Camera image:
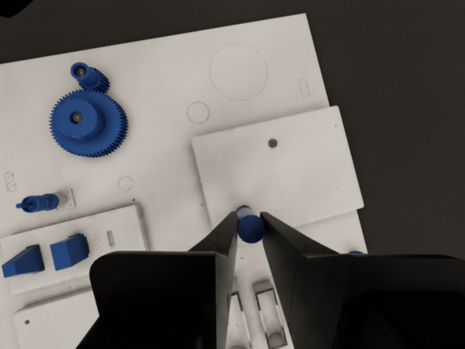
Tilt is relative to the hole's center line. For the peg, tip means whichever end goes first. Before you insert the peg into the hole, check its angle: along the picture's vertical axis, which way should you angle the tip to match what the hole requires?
Up
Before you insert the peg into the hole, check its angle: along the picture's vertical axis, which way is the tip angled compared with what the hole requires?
Down
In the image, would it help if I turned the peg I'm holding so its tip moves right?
No
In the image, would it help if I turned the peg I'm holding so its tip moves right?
No
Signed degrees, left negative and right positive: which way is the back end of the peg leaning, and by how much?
-5°
